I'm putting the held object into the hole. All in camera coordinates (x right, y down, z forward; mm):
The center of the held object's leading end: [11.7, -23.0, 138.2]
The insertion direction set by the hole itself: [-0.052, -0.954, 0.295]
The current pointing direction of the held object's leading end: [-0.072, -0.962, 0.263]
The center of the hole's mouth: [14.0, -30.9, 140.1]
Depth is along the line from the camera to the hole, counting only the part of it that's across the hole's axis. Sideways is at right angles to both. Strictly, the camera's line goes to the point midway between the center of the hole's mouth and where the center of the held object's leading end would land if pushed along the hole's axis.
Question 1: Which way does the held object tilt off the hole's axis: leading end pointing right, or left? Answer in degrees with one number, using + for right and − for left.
-0.9
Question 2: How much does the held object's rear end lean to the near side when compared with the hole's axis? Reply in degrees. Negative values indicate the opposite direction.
-2.0
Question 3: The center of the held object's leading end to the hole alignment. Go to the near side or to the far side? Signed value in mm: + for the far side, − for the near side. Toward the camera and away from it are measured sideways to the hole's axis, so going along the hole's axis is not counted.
0
